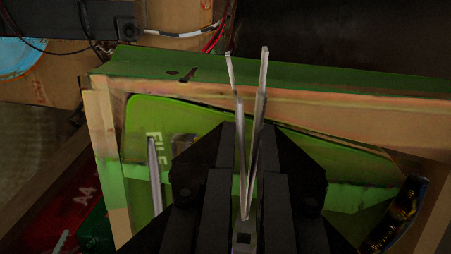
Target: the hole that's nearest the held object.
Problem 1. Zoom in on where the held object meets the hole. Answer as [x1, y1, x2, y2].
[170, 144, 280, 254]
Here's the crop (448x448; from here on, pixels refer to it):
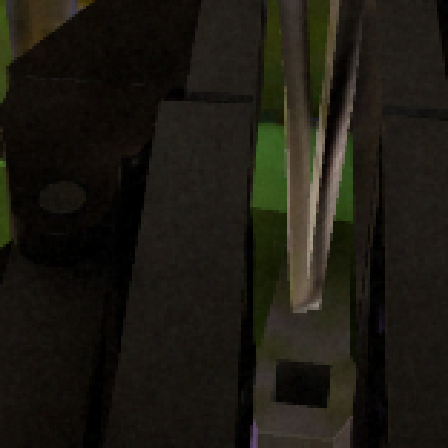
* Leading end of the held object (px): [303, 295]
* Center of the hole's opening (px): [301, 383]
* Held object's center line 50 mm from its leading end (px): [317, 23]
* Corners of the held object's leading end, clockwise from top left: [288, 278], [315, 277], [319, 312], [291, 312]
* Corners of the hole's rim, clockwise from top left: [276, 358], [332, 365], [327, 408], [269, 401]
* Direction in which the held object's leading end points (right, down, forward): [0.00, 0.82, 0.57]
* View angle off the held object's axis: 38 deg
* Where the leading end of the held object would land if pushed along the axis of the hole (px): [300, 391]
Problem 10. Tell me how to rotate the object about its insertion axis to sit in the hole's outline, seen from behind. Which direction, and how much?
Clockwise, 10 degrees
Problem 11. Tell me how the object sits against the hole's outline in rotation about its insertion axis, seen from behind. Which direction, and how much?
Counterclockwise, 10 degrees
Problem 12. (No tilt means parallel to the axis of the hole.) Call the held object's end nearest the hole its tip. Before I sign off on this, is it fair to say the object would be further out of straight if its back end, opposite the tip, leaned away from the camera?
No
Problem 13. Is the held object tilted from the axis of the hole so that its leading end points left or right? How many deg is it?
Left, 1 deg
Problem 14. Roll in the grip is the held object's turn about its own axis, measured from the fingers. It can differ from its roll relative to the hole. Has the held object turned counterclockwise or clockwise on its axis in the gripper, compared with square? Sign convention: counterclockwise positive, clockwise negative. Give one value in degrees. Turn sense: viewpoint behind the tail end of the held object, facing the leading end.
6
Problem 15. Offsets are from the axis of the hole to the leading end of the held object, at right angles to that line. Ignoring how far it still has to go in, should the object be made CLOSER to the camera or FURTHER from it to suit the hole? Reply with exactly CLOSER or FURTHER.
FURTHER
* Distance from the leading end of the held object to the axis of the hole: 1.5 mm
